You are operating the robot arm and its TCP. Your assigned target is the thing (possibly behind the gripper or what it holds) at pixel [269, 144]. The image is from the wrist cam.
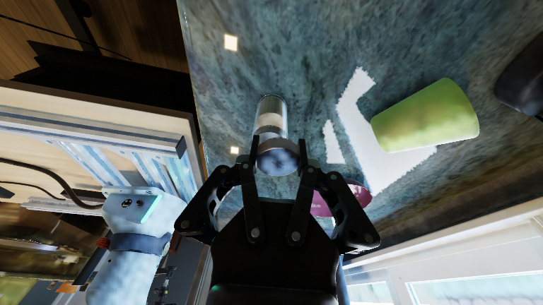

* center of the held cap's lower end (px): [277, 153]
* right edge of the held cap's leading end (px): [299, 154]
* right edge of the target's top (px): [286, 145]
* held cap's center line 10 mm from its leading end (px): [277, 160]
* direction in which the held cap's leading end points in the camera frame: [0.04, -0.72, 0.69]
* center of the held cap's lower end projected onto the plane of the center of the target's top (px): [278, 141]
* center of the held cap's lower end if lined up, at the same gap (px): [268, 156]

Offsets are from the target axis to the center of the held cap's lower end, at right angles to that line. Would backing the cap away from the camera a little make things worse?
No
